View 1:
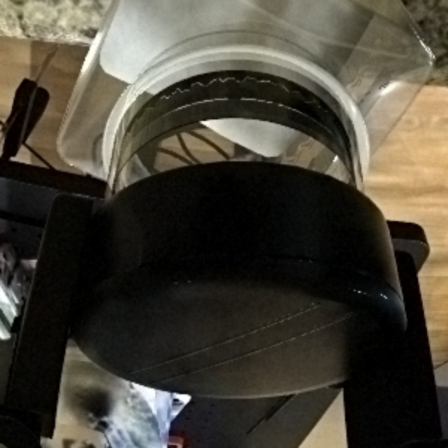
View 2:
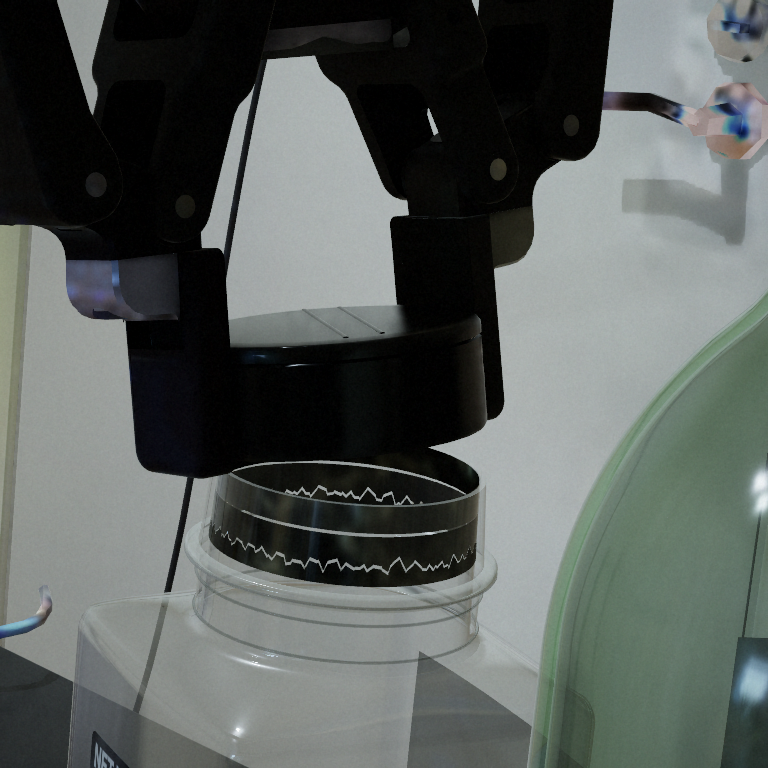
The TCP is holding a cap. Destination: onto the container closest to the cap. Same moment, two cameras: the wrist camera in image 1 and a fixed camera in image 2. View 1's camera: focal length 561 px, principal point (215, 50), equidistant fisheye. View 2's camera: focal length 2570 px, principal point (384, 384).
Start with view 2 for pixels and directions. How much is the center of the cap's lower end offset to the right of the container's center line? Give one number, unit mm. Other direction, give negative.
-4
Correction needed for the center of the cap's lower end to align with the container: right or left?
Right
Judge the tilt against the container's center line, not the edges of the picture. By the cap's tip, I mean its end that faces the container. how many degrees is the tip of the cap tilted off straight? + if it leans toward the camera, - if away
+5°
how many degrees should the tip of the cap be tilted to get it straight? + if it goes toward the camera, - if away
-5°
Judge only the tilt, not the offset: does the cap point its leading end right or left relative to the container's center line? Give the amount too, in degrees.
10° right
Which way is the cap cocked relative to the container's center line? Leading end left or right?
Right
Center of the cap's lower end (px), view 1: (237, 256)
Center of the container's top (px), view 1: (234, 220)
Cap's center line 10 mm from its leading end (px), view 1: (238, 304)
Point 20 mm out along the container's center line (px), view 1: (233, 307)
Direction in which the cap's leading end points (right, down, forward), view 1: [0.02, -0.61, 0.79]
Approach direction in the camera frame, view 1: [0.04, -0.46, 0.89]
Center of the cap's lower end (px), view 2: (332, 433)
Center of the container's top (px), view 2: (350, 466)
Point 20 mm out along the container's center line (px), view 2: (360, 356)
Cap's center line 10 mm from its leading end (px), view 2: (328, 377)
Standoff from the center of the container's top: 5 mm
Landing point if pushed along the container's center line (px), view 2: (329, 462)
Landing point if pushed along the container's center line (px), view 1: (238, 235)
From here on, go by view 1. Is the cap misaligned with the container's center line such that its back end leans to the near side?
No
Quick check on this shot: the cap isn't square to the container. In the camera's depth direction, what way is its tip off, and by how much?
Toward the camera, 11°
